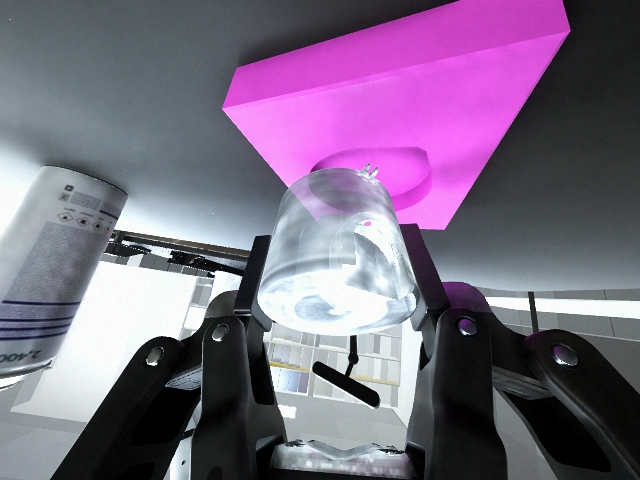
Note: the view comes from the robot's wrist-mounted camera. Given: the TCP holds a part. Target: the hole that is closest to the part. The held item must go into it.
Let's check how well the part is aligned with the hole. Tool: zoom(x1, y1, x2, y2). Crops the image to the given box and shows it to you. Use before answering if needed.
zoom(170, 100, 500, 430)
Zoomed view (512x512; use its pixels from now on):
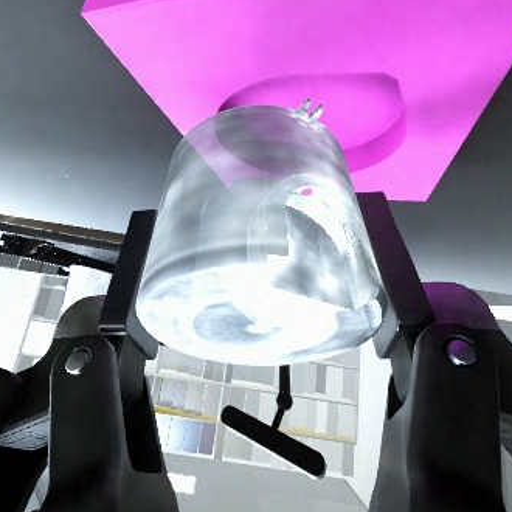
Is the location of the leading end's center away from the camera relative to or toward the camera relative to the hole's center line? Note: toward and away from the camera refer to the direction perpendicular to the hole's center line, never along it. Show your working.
Leading end at (259, 180), hole at (308, 136)
Gap along the axis ≈ 15.4 mm
Pushed straight in, it lands at (264, 139)
Its miss has a component of 6.8 px away from the camera
Scale that way ≈ 1.55 px/mm
Offset = 6.8 / 1.55 = 4.4 mm
So: away
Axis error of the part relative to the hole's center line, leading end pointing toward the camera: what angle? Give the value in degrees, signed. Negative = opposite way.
-25
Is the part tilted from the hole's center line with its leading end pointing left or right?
left
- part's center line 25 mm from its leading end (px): (261, 238)
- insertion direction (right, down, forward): [0.15, -0.95, 0.28]
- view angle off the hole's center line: 59°
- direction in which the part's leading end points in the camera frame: [0.03, -0.75, 0.66]
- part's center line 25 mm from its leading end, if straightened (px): (249, 252)
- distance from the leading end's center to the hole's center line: 15.1 mm
